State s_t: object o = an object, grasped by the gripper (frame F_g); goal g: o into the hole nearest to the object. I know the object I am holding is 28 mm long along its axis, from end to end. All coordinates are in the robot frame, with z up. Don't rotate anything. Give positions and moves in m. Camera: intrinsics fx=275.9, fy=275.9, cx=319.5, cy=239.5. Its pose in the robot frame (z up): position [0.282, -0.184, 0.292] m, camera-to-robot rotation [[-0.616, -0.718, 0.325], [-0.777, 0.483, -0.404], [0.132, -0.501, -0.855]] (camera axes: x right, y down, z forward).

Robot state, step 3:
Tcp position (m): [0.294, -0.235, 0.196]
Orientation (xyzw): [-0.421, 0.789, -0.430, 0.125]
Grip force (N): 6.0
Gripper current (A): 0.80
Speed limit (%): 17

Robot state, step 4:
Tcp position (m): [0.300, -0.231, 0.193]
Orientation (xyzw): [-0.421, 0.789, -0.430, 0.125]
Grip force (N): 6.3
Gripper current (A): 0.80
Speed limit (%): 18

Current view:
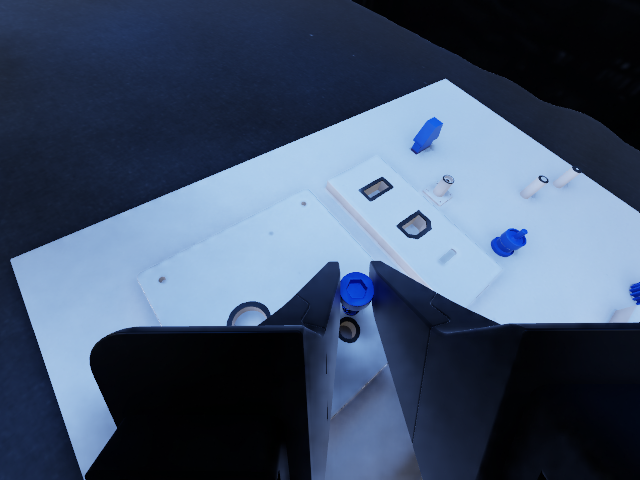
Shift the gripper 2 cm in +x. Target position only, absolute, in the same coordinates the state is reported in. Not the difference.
[0.320, -0.231, 0.193]
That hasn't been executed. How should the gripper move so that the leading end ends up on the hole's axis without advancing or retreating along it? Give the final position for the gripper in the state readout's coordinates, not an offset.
[0.294, -0.230, 0.193]
